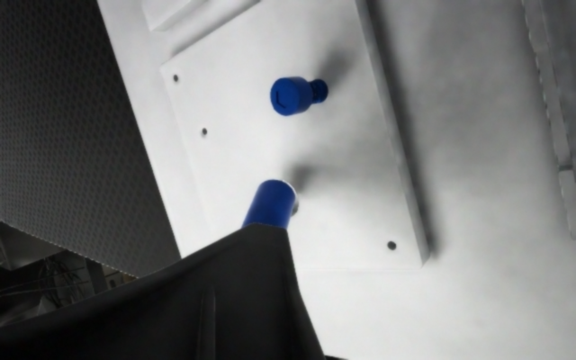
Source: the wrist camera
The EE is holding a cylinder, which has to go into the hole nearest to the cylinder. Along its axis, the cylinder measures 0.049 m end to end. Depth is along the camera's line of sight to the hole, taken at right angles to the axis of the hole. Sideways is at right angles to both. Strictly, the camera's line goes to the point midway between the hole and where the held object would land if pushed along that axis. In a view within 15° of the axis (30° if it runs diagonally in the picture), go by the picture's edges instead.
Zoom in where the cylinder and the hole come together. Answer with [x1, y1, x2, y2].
[210, 120, 350, 260]
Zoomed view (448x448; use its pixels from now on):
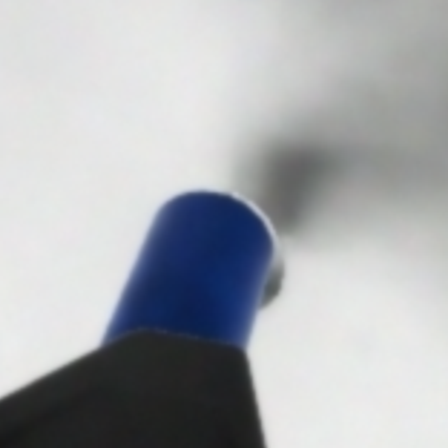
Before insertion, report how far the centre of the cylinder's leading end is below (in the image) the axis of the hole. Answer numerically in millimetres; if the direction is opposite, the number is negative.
-2.5
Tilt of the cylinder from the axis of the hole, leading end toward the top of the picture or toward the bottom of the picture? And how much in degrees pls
up, 26°
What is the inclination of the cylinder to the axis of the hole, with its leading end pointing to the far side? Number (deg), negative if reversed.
15
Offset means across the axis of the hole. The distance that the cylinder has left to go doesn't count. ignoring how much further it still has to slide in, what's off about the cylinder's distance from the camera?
it's too close
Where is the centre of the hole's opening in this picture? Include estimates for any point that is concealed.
(231, 252)
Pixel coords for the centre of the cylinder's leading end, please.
(211, 241)
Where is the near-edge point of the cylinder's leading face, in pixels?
(258, 211)
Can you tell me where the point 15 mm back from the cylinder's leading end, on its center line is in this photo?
(185, 316)
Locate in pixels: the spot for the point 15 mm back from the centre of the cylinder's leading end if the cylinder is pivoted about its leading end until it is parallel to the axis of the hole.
(130, 278)
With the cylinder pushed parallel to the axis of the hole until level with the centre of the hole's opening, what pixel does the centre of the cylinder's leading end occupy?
(255, 220)
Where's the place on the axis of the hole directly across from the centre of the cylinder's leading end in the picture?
(187, 274)
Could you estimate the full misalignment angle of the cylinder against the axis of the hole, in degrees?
30°
